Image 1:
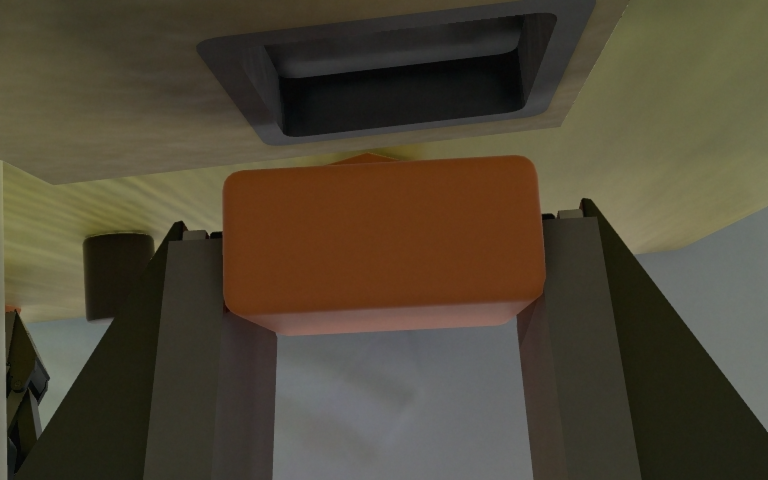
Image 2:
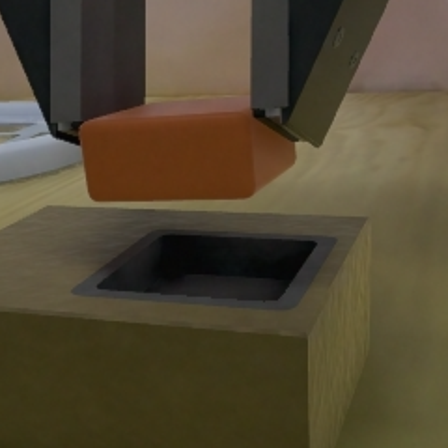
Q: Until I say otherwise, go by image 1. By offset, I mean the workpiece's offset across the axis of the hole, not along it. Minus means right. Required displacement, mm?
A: -3 mm
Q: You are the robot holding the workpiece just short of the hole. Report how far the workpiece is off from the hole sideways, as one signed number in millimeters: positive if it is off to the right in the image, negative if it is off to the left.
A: -3 mm
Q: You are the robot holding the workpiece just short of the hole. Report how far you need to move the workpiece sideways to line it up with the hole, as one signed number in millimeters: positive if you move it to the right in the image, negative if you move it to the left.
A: +3 mm
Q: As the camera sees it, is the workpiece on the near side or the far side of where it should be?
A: the near side
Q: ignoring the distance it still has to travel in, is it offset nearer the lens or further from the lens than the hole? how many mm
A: nearer the lens, 4 mm
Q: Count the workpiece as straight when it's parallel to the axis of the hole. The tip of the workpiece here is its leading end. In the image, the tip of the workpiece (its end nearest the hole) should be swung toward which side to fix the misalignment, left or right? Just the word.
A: left
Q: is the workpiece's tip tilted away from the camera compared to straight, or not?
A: yes
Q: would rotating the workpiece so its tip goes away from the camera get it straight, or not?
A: no
